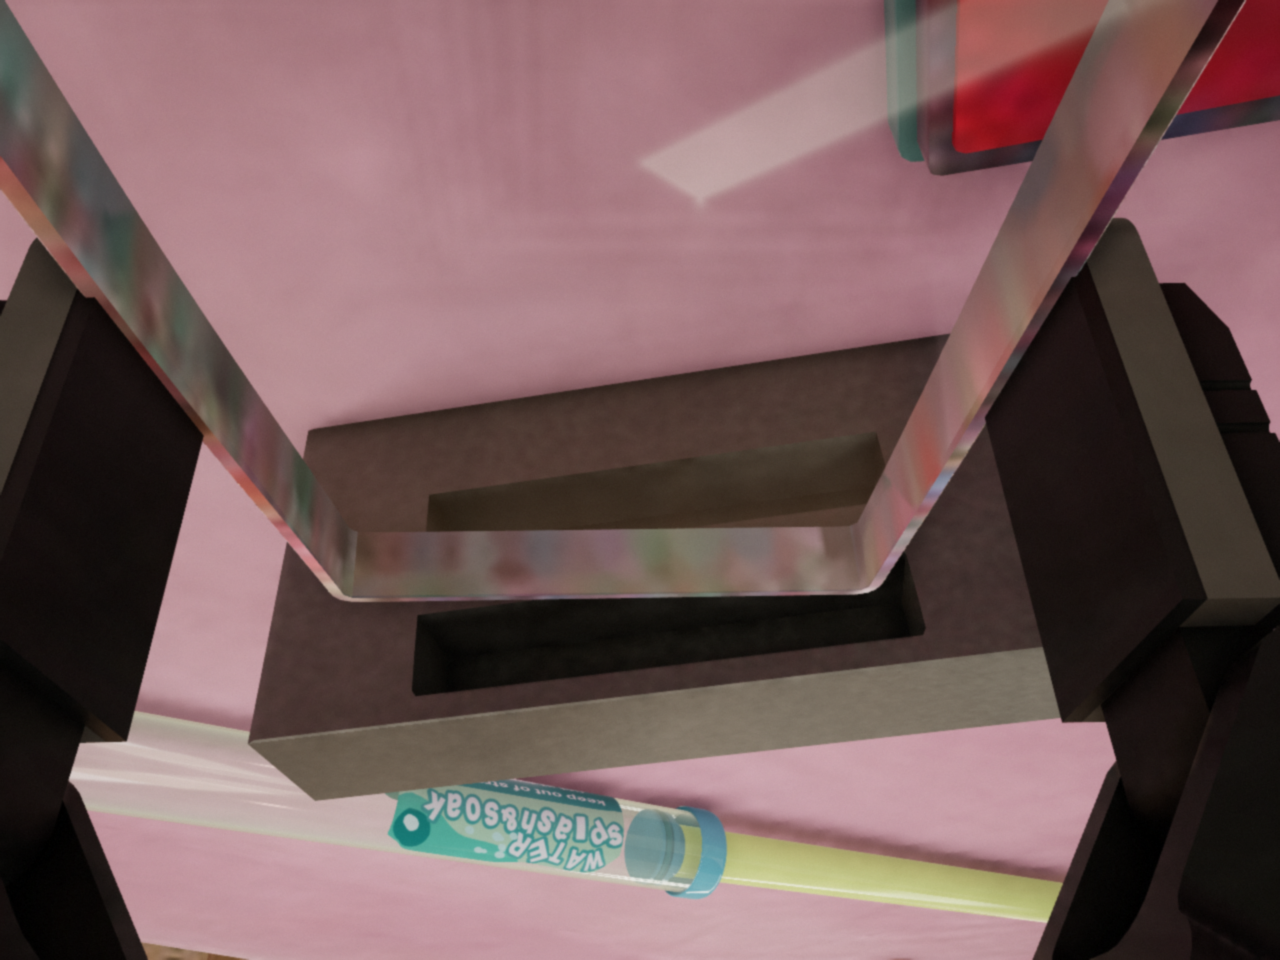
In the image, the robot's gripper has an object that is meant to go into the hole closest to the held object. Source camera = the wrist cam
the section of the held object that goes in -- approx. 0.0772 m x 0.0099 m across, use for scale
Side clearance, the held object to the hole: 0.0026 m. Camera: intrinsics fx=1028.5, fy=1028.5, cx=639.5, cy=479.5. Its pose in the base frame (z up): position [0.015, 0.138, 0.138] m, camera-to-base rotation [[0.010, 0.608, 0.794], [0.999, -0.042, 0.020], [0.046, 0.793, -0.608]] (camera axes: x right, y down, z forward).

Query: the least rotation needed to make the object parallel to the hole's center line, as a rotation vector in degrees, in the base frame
[2, -11, 11]

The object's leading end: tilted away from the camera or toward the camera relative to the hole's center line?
Away

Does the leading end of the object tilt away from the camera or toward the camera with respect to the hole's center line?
Away

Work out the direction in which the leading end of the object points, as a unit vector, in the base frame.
[0.98, -0.04, -0.20]

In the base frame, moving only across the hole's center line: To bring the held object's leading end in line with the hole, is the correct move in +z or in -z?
-z

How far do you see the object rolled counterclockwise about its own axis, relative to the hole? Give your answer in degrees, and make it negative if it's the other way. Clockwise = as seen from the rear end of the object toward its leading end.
-2

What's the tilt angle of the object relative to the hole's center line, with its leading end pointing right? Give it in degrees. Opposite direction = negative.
-8

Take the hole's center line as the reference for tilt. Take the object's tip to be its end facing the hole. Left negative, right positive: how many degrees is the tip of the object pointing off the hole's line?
-8°

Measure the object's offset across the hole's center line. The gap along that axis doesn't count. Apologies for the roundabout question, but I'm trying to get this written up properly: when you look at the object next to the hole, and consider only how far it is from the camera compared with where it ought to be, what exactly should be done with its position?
Move it farther from the camera

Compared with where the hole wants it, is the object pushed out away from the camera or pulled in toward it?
Pulled in

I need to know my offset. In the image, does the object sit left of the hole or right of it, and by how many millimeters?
Left of it, 4.7 mm

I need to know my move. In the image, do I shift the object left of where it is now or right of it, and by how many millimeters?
Right of it, 4.7 mm

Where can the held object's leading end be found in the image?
[607, 567]

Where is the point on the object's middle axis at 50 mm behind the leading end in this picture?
[613, 384]

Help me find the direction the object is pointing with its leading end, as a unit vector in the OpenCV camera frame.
[-0.04, 0.44, 0.90]

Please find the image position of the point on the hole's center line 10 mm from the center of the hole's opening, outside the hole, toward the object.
[649, 592]

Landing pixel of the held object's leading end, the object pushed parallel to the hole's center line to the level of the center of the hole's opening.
[634, 644]

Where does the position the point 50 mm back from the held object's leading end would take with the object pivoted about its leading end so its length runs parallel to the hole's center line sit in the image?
[516, 314]

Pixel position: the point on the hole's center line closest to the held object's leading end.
[634, 545]
